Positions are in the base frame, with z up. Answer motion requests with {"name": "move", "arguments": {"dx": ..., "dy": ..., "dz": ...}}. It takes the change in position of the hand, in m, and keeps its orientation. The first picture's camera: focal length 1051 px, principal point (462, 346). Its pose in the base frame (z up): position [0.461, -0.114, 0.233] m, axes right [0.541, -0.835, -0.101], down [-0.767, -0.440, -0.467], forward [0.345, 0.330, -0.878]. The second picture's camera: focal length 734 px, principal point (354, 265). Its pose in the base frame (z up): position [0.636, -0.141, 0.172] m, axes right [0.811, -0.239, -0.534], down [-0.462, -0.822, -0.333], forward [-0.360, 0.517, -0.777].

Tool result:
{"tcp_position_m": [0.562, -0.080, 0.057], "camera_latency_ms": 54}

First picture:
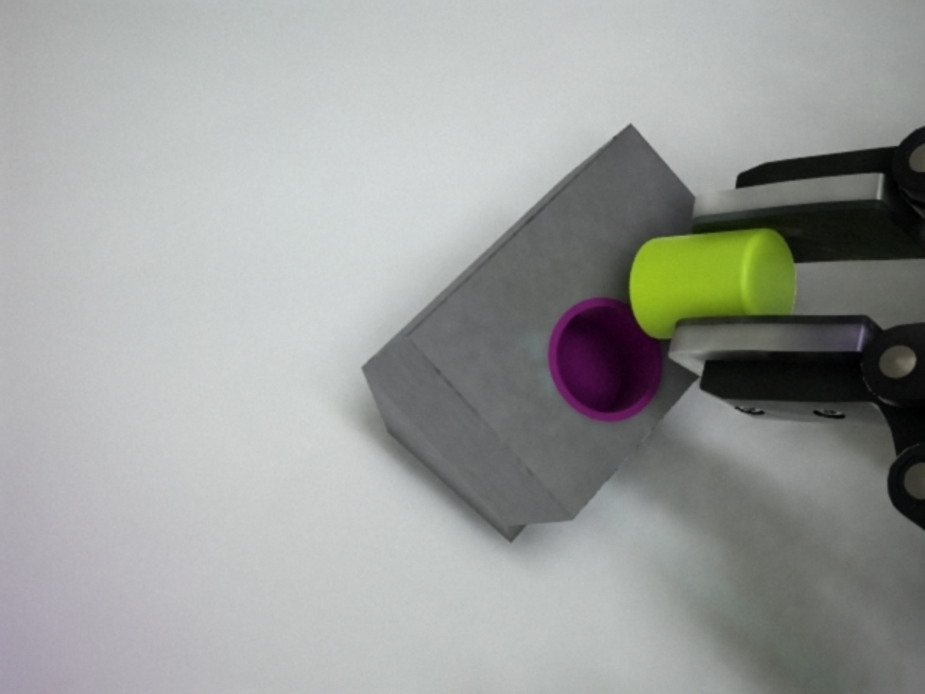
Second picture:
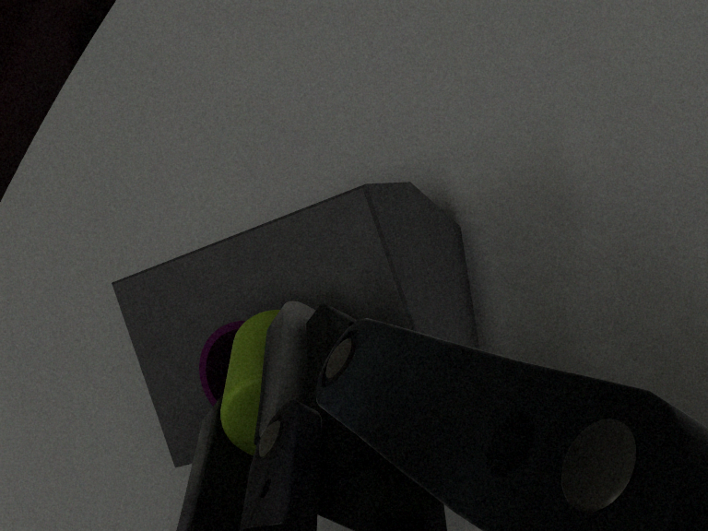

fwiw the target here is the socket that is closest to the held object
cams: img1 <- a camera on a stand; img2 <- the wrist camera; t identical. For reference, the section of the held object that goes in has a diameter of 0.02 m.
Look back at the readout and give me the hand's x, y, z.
[0.562, -0.080, 0.057]
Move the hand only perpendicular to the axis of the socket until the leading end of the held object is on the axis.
{"name": "move", "arguments": {"dx": -0.015, "dy": -0.001, "dz": -0.001}}
